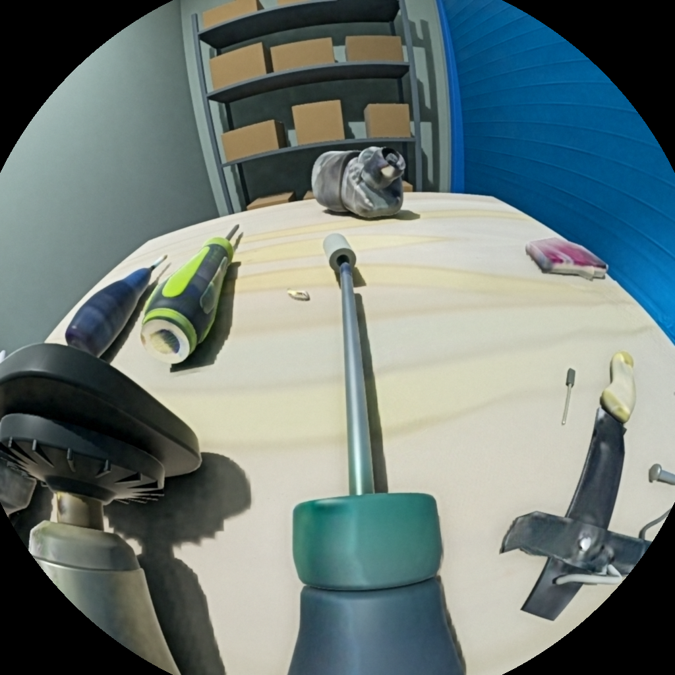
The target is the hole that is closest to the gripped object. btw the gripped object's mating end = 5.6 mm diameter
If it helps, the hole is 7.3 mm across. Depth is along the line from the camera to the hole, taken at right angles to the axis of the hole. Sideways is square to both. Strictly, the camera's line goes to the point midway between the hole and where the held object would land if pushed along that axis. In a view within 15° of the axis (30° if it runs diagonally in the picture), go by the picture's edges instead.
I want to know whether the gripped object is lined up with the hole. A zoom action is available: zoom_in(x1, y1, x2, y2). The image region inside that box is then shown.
zoom_in(290, 230, 390, 330)
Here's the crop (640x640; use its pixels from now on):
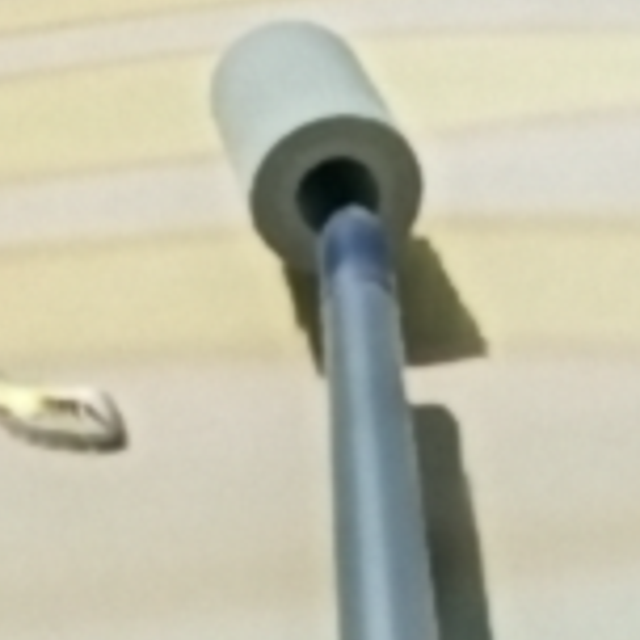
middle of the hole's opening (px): (337, 196)
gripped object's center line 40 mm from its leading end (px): (376, 510)
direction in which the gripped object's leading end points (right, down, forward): [-0.01, -0.67, 0.74]
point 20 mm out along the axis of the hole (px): (389, 303)
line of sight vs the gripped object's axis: 26°
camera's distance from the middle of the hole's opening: 14.1 cm
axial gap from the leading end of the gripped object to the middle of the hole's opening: 5.8 mm
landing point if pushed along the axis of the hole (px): (338, 196)
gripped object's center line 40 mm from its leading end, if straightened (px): (481, 497)

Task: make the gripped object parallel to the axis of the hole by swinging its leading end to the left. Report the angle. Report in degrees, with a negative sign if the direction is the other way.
9

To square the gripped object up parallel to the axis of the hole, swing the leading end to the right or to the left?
left
